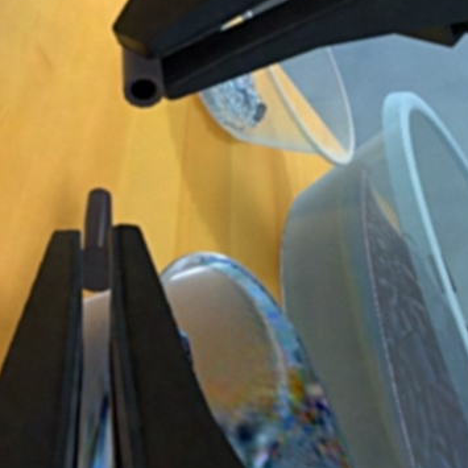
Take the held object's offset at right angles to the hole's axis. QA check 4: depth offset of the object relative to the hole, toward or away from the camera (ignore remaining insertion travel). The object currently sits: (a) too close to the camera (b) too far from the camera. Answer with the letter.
b
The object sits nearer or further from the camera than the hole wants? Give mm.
Further, 11.7 mm.
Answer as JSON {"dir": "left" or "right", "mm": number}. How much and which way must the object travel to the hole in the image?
{"dir": "right", "mm": 8.5}
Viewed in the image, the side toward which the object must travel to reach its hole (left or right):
Right
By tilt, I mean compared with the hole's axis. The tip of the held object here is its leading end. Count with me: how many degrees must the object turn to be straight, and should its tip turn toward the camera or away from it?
3 degrees, away from the camera.
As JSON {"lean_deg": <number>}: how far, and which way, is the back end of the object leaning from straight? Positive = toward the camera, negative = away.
{"lean_deg": -3}
